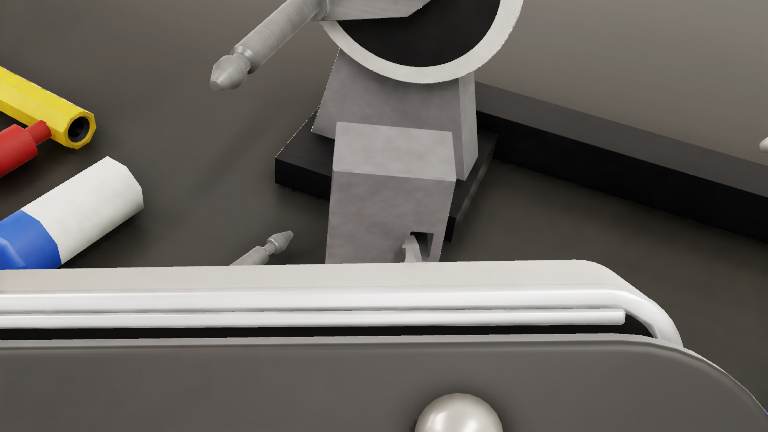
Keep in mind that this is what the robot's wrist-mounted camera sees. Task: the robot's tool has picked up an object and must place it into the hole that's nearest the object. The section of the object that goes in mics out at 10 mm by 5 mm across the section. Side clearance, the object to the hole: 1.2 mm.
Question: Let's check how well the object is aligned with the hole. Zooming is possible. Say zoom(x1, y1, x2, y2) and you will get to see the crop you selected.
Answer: zoom(370, 180, 470, 280)
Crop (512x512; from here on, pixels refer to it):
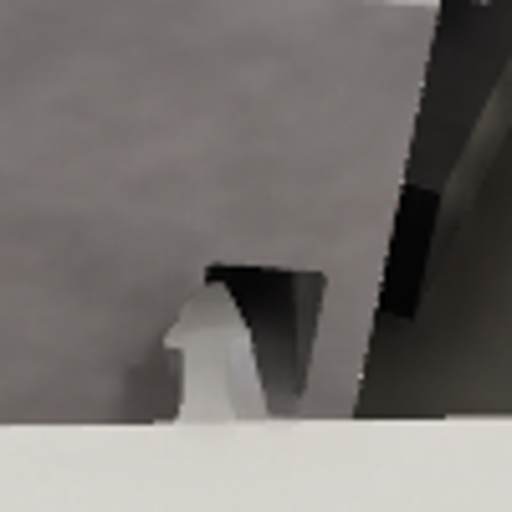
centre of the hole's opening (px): (254, 340)
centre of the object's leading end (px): (219, 322)
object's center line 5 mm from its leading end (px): (219, 379)
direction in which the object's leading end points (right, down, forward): [0.02, -0.65, 0.76]
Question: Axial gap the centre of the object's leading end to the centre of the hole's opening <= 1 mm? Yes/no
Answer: yes
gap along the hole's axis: 1 mm
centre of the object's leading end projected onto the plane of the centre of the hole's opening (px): (219, 315)
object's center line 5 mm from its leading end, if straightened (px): (221, 380)
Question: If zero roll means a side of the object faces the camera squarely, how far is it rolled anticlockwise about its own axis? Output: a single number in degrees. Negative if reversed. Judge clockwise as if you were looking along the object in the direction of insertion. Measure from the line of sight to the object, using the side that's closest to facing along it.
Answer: 10
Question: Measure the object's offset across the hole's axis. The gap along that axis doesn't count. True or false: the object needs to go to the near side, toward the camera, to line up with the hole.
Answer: False
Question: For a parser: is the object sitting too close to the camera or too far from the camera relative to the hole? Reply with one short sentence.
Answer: It is too close to the camera.
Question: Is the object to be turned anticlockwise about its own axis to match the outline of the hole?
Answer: no
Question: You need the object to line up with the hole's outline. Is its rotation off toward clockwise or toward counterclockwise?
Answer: It's off toward counterclockwise.
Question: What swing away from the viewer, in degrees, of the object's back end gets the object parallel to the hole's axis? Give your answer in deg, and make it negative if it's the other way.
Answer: 1
